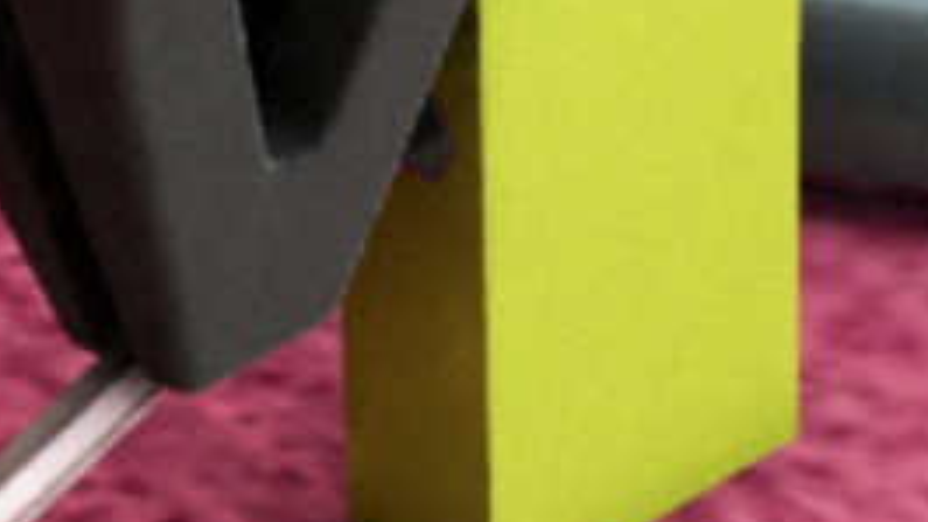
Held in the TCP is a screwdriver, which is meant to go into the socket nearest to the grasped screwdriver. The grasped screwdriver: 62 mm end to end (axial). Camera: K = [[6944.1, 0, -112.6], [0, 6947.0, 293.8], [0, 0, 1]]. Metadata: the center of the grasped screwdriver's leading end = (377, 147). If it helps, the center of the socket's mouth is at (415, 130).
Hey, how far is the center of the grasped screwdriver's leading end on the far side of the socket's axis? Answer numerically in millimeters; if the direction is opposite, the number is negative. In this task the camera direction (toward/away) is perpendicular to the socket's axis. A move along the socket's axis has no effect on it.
-0.1
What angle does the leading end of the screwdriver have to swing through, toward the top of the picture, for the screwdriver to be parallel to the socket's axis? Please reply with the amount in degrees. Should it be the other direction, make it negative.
-13.2
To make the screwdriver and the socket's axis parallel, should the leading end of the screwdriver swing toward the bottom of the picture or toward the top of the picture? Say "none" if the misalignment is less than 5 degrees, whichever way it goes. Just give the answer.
down
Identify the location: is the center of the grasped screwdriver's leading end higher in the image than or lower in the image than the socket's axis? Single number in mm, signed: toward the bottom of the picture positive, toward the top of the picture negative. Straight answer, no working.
-0.2
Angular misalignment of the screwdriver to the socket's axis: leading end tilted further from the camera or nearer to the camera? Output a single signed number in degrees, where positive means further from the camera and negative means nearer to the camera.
-5.4
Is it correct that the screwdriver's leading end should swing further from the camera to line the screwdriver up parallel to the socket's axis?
yes
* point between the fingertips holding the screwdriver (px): (201, 337)
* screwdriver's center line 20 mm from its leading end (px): (170, 342)
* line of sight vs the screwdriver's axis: 59.5 degrees
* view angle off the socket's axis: 52.9 degrees
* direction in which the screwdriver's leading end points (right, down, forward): [0.66, -0.60, 0.45]
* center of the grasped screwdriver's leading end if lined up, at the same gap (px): (378, 150)
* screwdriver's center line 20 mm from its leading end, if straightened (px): (142, 271)
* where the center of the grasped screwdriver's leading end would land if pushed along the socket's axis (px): (414, 127)
